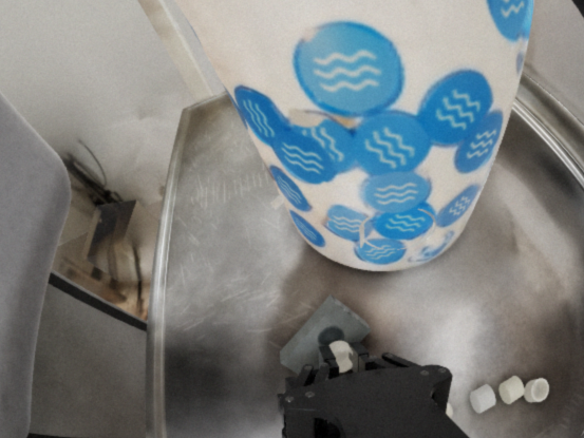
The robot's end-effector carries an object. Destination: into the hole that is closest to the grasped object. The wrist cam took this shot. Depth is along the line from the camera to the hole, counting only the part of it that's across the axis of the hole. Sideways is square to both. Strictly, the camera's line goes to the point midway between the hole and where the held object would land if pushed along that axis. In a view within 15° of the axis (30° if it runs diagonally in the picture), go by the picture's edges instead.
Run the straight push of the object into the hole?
Not yet. Tilt the object's back end 3.0° to the left, pivoting on its leading end. Shift the object 1.0 mm to the left and 11.6 mm nearer to the camera. Then push it straight in.
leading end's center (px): (337,351)
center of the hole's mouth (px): (331,338)
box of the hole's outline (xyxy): [317, 326, 344, 350]
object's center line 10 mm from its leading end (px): (341,358)
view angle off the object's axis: 32.2°
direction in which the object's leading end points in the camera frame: [-0.03, -0.13, 0.99]
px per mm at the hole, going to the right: 1.4
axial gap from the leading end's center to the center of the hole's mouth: 0.6 mm
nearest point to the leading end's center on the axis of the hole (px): (331,339)
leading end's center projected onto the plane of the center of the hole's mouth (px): (337,351)
